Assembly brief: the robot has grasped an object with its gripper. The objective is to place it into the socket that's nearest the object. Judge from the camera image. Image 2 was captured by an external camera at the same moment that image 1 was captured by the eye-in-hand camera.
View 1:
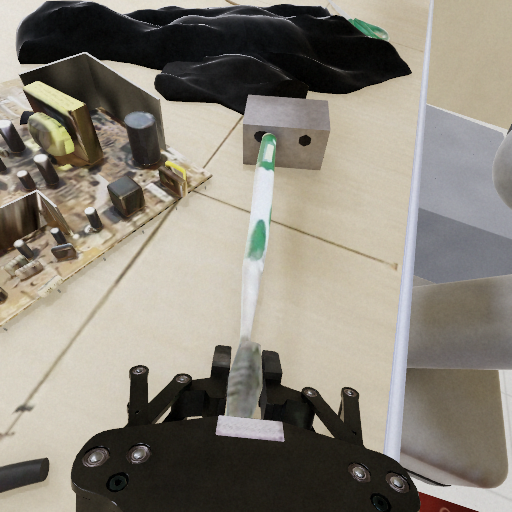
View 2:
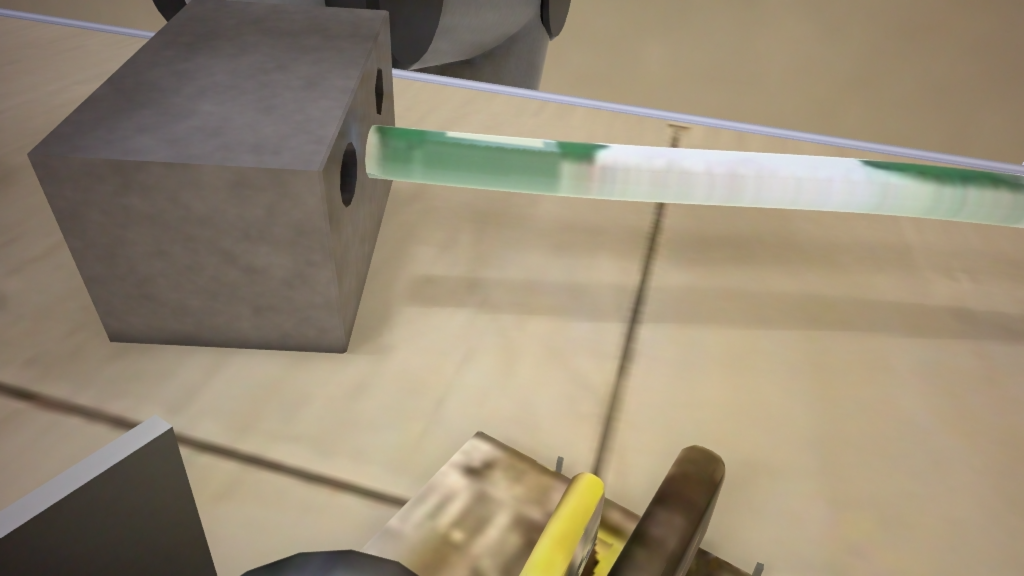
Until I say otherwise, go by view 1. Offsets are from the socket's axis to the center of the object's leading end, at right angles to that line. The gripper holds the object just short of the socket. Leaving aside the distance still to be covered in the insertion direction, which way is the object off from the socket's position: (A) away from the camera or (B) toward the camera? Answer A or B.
B
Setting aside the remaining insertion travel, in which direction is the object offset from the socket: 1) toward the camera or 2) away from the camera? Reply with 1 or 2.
1
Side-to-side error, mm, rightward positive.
5.2 mm
